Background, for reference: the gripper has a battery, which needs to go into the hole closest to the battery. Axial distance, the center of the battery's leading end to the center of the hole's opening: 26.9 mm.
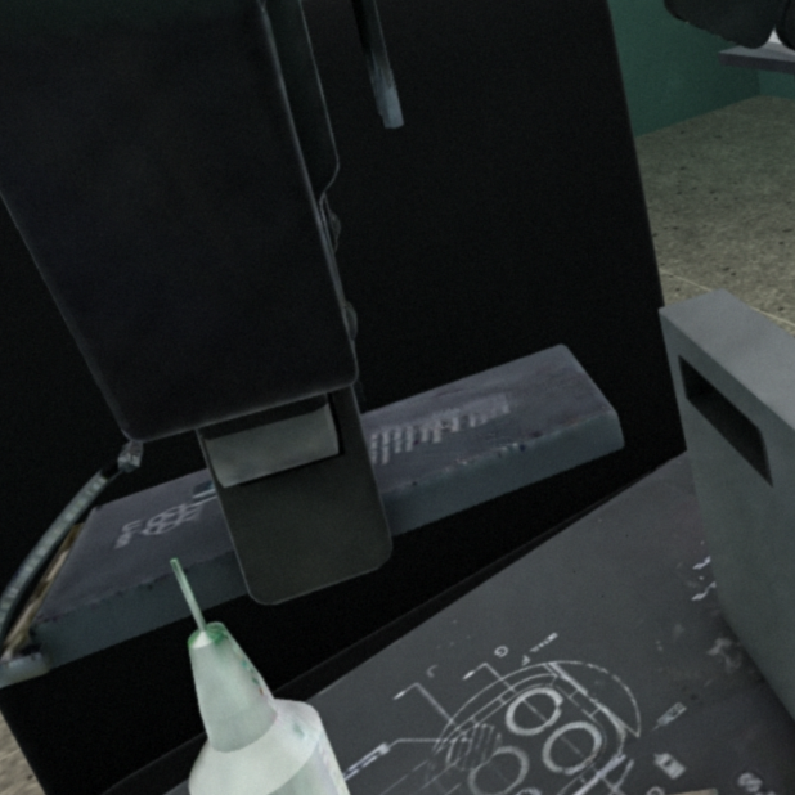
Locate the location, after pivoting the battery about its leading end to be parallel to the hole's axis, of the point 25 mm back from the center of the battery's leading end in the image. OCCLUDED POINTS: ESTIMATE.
[472, 431]

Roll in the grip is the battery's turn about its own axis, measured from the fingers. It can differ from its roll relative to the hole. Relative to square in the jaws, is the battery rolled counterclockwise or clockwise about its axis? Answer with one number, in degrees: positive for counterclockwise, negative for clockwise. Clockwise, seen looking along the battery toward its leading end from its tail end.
5

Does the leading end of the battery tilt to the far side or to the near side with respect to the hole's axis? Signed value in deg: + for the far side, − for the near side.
0

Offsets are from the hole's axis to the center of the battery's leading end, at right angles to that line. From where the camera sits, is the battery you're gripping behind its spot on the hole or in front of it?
In front

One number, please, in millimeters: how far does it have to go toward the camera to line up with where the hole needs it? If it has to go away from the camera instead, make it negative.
-13 mm

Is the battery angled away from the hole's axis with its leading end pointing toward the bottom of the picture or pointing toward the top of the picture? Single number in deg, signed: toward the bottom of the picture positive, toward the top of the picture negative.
-1

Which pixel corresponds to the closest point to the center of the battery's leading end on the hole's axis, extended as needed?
[606, 456]

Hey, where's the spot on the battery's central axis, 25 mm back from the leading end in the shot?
[472, 432]

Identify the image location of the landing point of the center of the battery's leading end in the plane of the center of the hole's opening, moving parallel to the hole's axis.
[715, 346]

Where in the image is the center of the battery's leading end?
[594, 388]

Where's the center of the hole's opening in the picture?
[720, 413]

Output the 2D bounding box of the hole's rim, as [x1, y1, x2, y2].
[679, 354, 769, 482]

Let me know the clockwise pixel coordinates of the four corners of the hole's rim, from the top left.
[679, 354], [759, 430], [769, 482], [688, 399]
